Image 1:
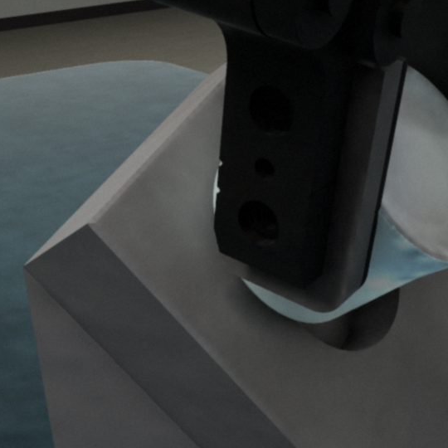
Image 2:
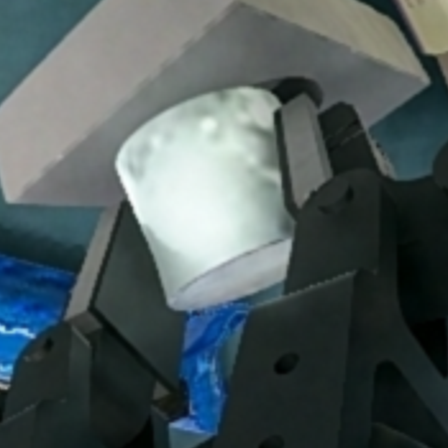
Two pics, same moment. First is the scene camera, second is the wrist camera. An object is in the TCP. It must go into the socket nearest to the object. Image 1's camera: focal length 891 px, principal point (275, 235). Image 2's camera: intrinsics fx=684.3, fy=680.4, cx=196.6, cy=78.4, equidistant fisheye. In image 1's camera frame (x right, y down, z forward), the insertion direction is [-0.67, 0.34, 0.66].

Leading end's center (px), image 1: (290, 228)
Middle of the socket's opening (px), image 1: (332, 253)
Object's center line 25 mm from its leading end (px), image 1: (399, 169)
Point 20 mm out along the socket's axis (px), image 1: (418, 213)
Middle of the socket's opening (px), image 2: (244, 128)
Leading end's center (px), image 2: (199, 137)
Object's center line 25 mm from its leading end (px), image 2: (248, 250)
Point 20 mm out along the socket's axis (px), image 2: (283, 214)
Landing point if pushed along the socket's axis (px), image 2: (198, 136)
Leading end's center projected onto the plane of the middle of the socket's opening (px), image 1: (288, 229)
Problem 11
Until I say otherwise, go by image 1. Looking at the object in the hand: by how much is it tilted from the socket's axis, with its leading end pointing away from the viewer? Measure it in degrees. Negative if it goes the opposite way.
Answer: -1
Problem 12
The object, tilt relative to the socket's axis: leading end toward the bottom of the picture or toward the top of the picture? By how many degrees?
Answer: Down, 1 degree
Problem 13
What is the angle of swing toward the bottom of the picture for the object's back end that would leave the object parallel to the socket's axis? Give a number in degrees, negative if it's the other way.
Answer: 1
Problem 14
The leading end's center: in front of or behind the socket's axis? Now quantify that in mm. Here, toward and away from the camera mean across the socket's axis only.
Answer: In front, 8.0 mm
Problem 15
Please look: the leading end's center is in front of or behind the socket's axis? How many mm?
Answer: In front, 8.0 mm
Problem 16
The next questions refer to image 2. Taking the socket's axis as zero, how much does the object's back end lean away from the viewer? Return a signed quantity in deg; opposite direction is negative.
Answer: -1
